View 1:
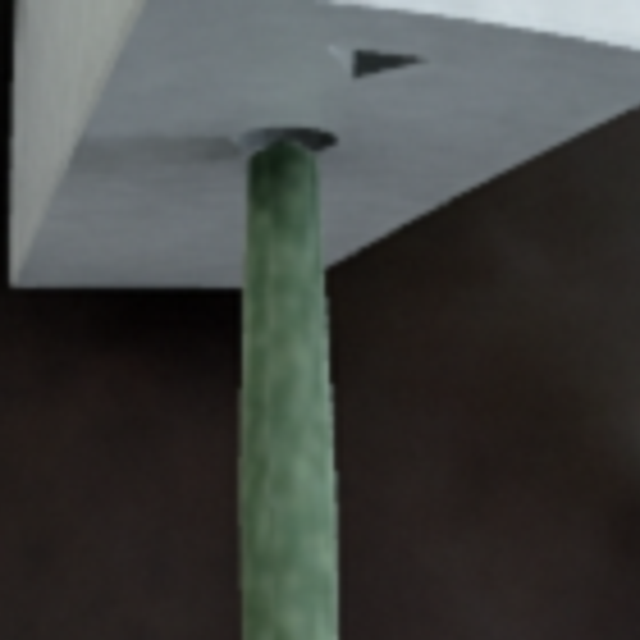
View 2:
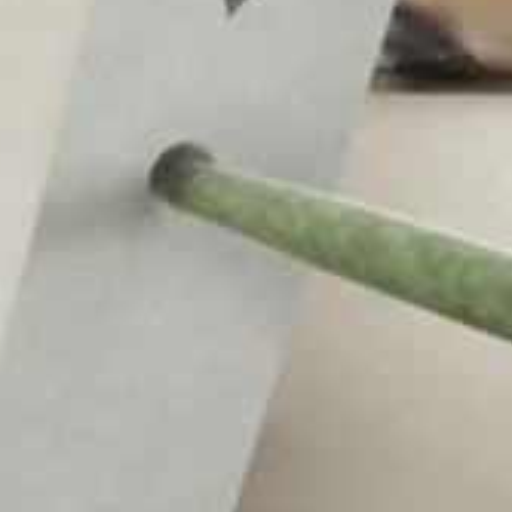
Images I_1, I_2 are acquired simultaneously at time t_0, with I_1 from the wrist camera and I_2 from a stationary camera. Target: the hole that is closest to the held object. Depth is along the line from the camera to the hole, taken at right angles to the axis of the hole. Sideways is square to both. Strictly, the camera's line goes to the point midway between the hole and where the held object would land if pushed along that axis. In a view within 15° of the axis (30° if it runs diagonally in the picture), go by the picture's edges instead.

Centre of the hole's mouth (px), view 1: [286, 140]
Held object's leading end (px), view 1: [282, 146]
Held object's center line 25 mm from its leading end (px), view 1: [288, 559]
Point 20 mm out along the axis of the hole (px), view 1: [284, 473]
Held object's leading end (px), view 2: [181, 183]
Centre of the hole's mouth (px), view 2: [182, 178]
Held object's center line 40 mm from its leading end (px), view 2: [502, 293]
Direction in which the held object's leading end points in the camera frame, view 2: [-0.39, -0.27, 0.88]
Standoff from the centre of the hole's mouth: 0.3 mm
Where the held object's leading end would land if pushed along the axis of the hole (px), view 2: [179, 182]
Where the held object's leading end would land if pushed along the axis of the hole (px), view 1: [282, 141]

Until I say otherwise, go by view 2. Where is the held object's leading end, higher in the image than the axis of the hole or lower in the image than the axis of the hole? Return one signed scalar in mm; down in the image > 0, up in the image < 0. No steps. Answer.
0.4

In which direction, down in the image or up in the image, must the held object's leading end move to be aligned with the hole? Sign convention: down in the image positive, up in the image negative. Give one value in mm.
-0.4

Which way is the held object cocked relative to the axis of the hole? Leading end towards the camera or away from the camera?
Away

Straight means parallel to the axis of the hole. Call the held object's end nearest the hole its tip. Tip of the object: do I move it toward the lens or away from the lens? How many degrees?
Toward the lens, 5°

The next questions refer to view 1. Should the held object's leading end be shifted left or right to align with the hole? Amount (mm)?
Right, 0.3 mm
